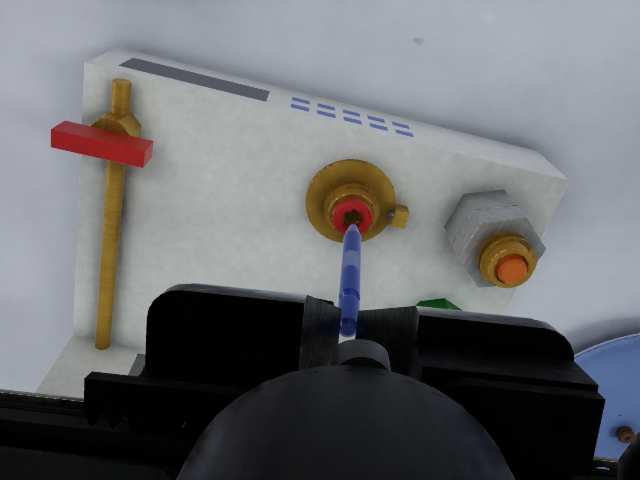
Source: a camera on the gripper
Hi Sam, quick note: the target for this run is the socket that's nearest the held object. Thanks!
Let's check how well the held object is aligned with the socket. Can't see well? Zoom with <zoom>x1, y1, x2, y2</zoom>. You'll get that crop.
<zoom>310, 190, 410, 290</zoom>
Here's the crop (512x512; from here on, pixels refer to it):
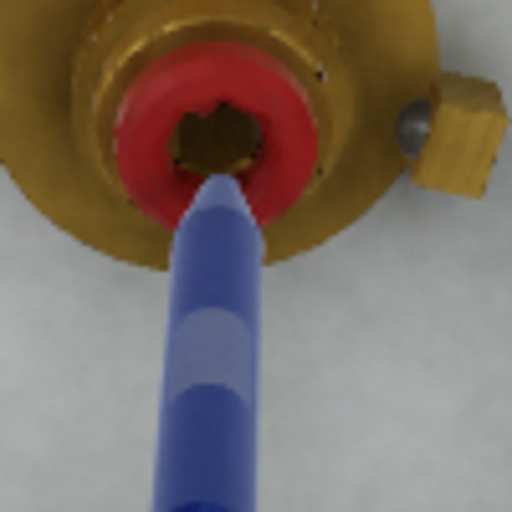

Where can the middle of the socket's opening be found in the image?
(217, 155)

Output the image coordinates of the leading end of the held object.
(220, 191)

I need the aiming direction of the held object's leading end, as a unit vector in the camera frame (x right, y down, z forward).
[0.08, -0.46, 0.89]

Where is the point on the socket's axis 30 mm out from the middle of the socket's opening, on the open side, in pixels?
(236, 318)

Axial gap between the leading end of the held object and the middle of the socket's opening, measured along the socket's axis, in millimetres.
2.3 mm

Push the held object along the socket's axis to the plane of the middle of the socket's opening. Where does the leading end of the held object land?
(219, 179)

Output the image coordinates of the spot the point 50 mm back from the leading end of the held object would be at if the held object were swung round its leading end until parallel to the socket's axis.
(256, 496)

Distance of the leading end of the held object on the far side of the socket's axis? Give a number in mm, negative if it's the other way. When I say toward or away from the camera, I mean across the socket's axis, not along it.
2.4

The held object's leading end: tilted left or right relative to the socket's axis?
right

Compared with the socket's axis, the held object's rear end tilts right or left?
left

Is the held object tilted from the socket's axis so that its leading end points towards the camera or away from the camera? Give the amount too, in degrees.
away, 1 degree
